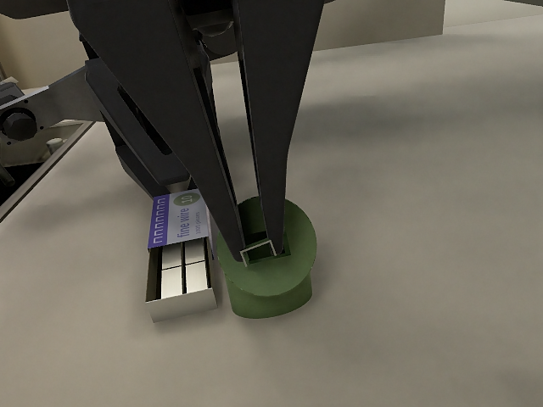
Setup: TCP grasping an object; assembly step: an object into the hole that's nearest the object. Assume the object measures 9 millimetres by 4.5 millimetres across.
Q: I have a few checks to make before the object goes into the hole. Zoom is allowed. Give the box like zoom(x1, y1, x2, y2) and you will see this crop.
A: zoom(200, 190, 330, 320)
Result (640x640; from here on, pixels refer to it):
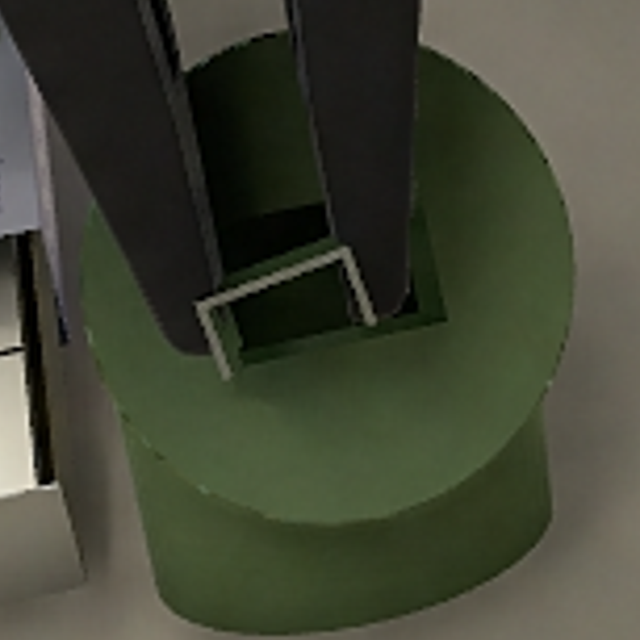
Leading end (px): (285, 289)
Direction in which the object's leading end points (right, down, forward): [-0.03, 0.06, 1.00]

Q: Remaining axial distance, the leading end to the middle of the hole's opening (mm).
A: Unclear when looking along the axis: probably 0 to 4 mm. A side view would settle it.
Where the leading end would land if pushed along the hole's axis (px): (284, 288)

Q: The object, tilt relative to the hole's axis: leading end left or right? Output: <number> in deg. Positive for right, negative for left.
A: +4

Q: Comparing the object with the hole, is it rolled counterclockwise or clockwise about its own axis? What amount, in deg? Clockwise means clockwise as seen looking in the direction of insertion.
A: 9° counterclockwise

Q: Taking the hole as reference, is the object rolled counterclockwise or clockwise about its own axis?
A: Counterclockwise

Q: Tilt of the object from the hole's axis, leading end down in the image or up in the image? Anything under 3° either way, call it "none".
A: none

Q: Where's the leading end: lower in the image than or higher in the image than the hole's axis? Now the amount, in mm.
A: 1.0 mm lower

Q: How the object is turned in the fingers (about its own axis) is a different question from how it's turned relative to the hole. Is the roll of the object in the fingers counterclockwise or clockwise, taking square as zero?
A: Counterclockwise
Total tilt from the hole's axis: 4°
